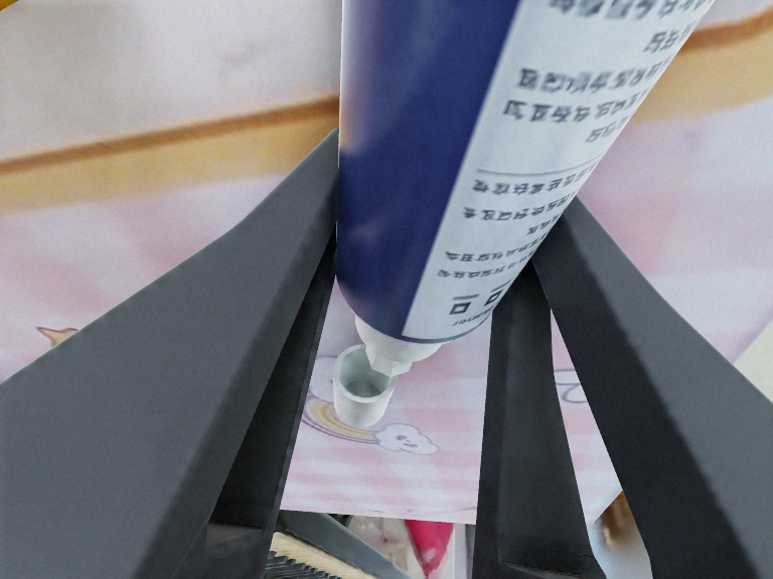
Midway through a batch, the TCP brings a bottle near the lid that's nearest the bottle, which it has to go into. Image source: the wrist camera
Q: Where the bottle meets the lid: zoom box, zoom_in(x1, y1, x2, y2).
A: zoom_in(240, 150, 510, 420)
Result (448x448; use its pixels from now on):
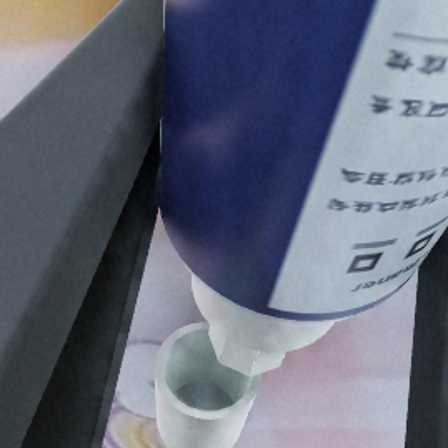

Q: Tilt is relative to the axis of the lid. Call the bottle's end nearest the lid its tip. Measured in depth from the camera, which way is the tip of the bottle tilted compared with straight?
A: Away from the camera

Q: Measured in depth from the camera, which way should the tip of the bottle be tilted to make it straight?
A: Toward the camera

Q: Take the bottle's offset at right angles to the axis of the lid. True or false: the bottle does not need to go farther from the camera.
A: True

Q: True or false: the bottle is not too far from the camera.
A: False

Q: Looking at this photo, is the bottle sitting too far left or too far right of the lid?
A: It's sitting too far right.

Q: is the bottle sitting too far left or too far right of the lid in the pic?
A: too far right

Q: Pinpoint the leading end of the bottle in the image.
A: (250, 336)

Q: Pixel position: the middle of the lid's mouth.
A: (208, 368)

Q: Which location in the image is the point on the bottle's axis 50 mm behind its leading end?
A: (309, 158)

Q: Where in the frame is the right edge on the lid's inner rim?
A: (252, 378)

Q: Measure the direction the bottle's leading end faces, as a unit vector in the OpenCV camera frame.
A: [-0.12, 0.51, 0.85]

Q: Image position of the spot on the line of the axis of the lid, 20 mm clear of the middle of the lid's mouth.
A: (219, 307)

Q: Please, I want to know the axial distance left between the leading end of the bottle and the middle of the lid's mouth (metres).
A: 0.0065 m

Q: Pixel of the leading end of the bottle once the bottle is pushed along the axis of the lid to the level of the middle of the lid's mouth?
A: (245, 354)

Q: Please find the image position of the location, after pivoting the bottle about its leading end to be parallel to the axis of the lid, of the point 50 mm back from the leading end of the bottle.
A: (306, 118)
